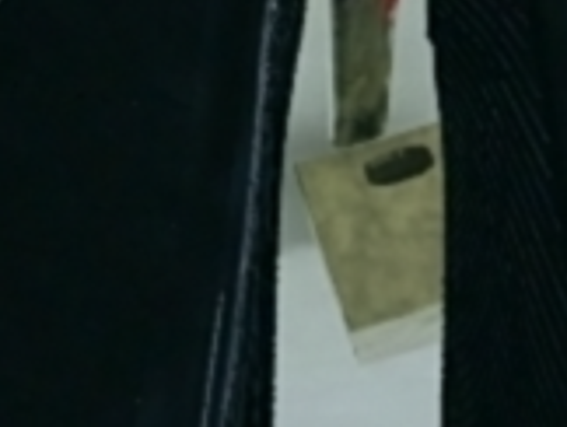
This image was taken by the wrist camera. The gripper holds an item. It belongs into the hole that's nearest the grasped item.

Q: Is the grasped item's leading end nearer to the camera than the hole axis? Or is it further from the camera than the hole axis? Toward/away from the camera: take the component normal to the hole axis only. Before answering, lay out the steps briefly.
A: Leading end at (358, 137), hole at (399, 165)
Gap along the axis ≈ 5.4 mm
Pushed straight in, it lands at (359, 148)
Its miss has a component of 18.5 px further from the camera
Scale that way ≈ 4.35 px/mm
Offset = 18.5 / 4.35 = 4.3 mm
Answer: Further
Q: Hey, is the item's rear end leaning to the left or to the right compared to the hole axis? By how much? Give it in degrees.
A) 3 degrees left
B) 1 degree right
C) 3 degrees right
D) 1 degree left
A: C
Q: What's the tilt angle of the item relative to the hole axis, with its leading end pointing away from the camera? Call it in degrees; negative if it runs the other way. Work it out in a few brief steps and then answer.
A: If it were straight, the item would be seen about 25° from end-on
It's seen about 18° from end-on
Its rear end leans 25 - 18 = 7° nearer to the camera, so its leading end points further from the camera
Answer: +7
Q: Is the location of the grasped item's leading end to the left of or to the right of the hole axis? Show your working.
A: Leading end at (358, 137), hole at (399, 165)
Gap along the axis ≈ 5.4 mm
Pushed straight in, it lands at (359, 148)
Its miss has a component of 39.0 px to the left
Scale that way ≈ 5.0 px/mm
Offset = 39.0 / 5.0 = 7.8 mm
Answer: Left
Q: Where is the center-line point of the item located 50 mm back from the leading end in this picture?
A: (364, 31)
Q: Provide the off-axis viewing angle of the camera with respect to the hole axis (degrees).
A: 23 degrees
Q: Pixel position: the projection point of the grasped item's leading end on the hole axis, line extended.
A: (399, 154)
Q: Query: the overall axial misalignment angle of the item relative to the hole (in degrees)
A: 8 degrees
